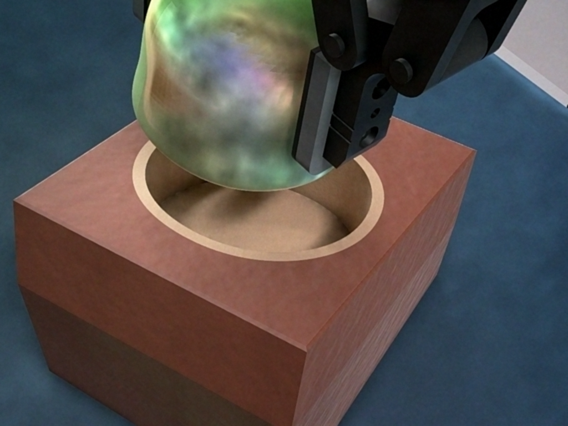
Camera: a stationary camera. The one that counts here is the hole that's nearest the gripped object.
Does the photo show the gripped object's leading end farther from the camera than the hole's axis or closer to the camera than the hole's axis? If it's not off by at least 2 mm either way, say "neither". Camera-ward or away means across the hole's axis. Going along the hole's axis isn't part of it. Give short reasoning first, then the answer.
Leading end at x=242, y=118, hole at x=259, y=179
Gap along the axis ≈ 16.7 mm
Pushed straight in, it lands at x=237, y=167
Its miss has a component of 9.1 px farther from the camera
Scale that way ≈ 1.99 px/mm
Offset = 9.1 / 1.99 = 4.6 mm
=> farther

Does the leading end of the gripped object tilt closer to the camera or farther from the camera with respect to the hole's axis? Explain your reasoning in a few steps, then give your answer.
Leading end at x=242, y=118
30 mm back along its center line: x=261, y=31
If it were straight, that would be at x=254, y=21
The difference has a component of 7.1 px closer to the camera
At about 1.74 px/mm, that's 7.1 / 1.74 = 4.1 mm
Its rear end leans asin(4.1 / 30) = 8° that way, so its leading end points farther from the camera
=> farther

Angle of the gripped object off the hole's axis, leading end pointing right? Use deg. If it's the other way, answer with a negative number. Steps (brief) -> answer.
Leading end at x=242, y=118
30 mm back along its center line: x=261, y=31
If it were straight, that would be at x=254, y=21
The difference has a component of 8.7 px right
At about 3.85 px/mm, that's 8.7 / 3.85 = 2.3 mm
Its rear end leans asin(2.3 / 30) = 4° that way, so its leading end points left
=> -4

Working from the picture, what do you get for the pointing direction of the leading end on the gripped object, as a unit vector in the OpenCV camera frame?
[-0.19, 0.69, 0.70]
